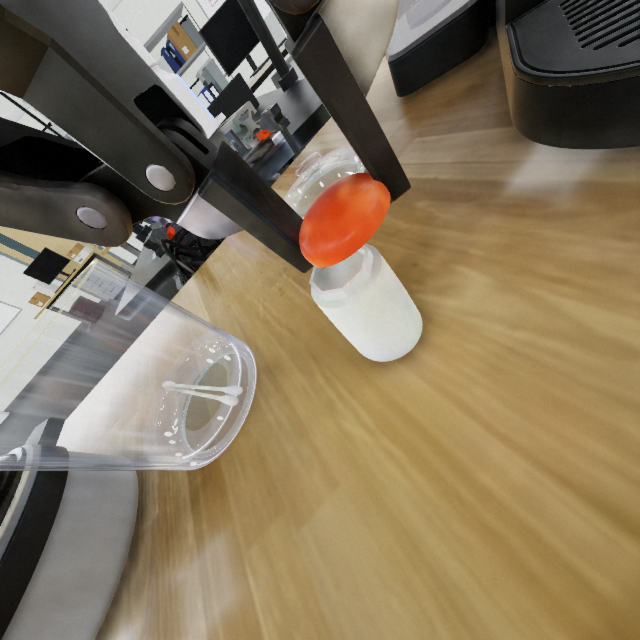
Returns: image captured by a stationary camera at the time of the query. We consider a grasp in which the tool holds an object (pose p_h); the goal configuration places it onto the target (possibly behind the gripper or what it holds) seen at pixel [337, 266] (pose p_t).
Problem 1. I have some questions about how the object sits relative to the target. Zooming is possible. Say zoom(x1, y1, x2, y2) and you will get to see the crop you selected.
zoom(220, 130, 450, 360)
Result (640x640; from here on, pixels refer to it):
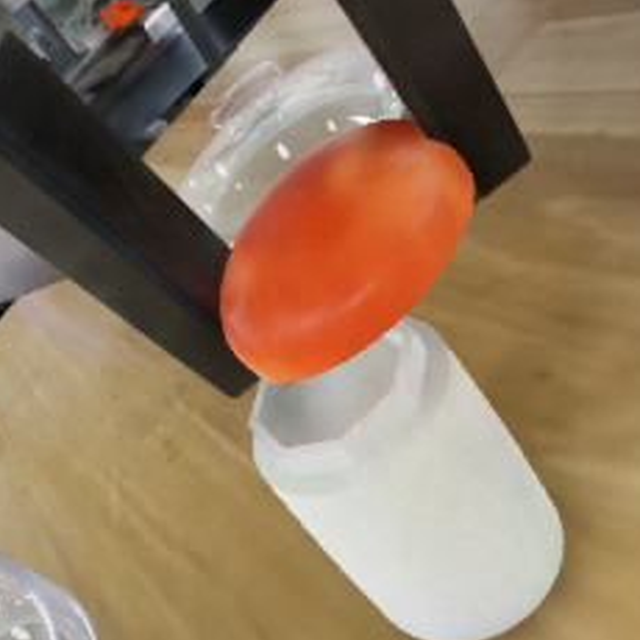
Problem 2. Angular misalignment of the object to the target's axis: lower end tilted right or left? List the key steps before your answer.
Lower end at x=349, y=270
10 mm back along its center line: x=288, y=198
If it were straight, that would be at x=300, y=192
The difference has a component of 13.3 px left
At about 10.88 px/mm, that's 13.3 / 10.88 = 1.2 mm
Its tail end leans asin(1.2 / 10) = 7° that way, so its lower end points right
=> right
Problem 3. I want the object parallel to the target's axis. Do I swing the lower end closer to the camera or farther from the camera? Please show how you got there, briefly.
If it were straight, the object would be seen about 58° from end-on
It's seen about 64° from end-on
Its tail end leans 64 - 58 = 6° farther from the camera, so its lower end points closer to the camera
=> farther
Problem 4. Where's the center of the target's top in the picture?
x=326, y=379
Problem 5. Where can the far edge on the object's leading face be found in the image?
x=314, y=229
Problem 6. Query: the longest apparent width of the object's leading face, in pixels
294
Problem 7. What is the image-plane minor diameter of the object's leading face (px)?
126
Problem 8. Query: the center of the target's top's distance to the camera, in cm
8.3 cm
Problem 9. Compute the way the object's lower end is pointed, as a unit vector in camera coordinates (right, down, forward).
[0.66, 0.47, 0.59]
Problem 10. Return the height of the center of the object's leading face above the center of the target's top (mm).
11.4
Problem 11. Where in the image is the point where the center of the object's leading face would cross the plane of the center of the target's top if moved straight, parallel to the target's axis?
x=394, y=342
